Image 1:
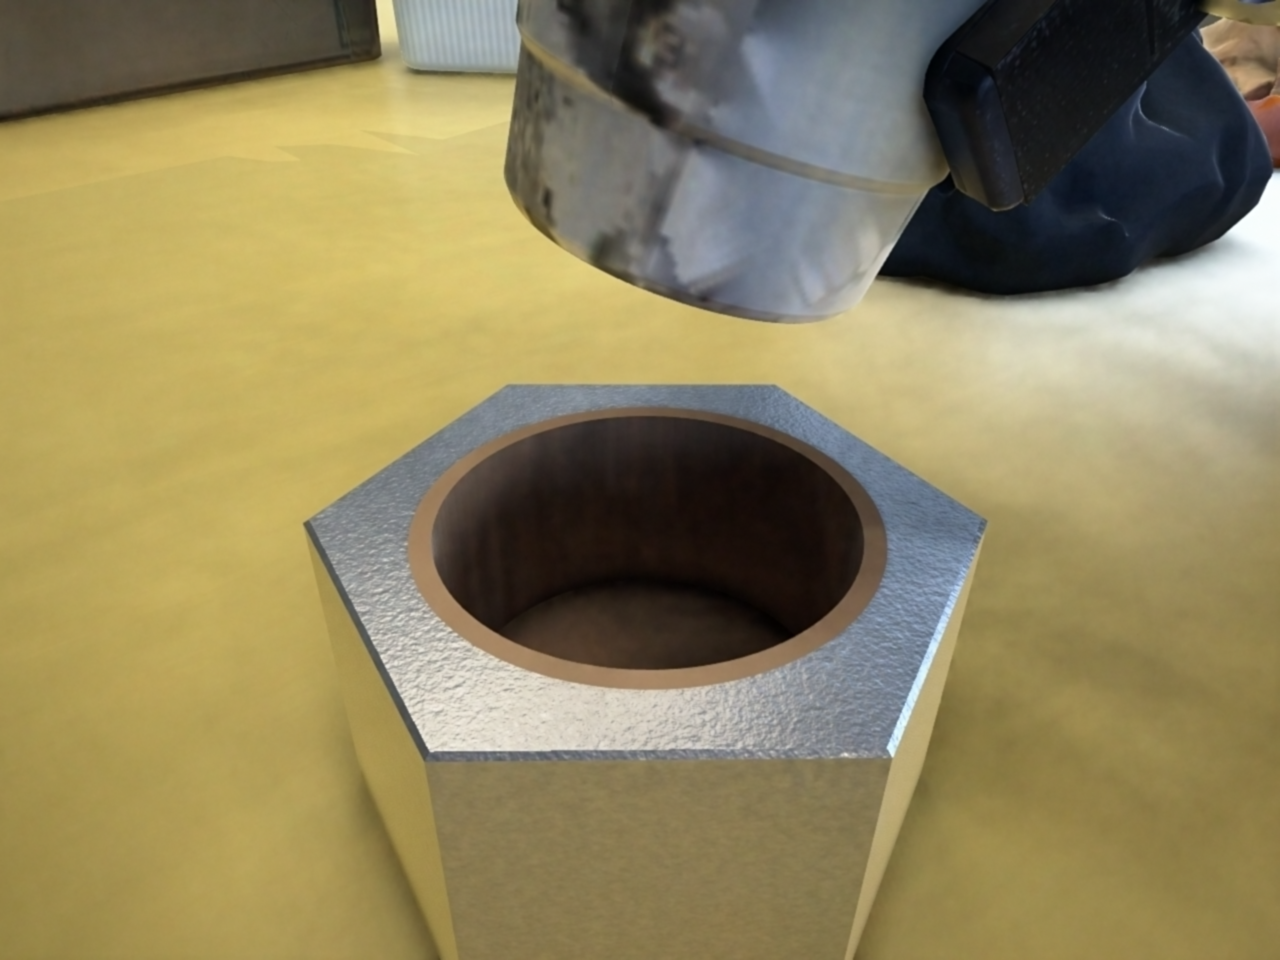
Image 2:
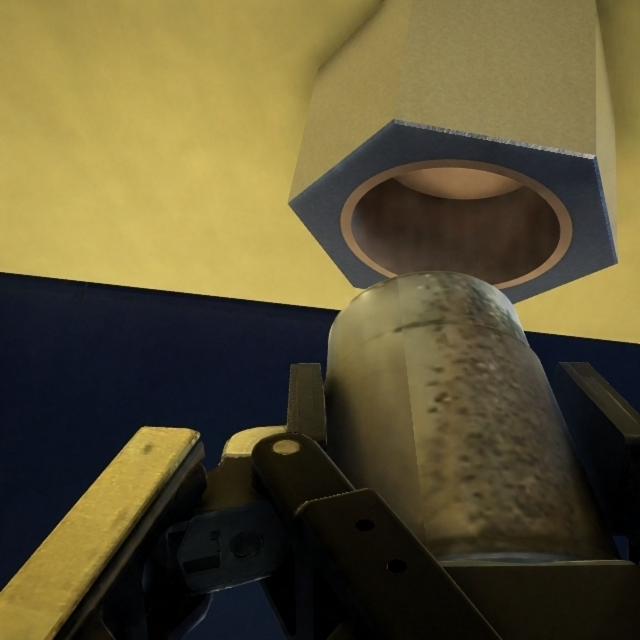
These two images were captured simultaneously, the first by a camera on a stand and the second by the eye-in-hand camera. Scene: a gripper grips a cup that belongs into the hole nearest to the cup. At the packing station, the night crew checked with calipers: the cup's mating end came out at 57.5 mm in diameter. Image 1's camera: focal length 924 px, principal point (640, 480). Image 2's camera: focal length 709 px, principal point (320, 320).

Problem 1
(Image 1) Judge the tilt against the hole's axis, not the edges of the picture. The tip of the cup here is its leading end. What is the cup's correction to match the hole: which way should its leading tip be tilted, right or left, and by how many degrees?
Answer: Right, 17 degrees

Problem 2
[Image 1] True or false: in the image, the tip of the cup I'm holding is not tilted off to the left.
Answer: False

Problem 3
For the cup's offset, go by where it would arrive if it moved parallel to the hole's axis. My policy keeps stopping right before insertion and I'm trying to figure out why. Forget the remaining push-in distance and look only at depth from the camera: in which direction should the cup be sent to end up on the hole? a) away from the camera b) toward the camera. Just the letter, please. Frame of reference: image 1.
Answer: b

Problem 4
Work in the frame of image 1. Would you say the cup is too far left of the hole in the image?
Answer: No

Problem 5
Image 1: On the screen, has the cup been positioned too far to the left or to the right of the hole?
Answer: It has been positioned too far to the right.

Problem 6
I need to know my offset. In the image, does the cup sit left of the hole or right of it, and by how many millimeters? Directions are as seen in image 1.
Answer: Right of it, 3.8 mm
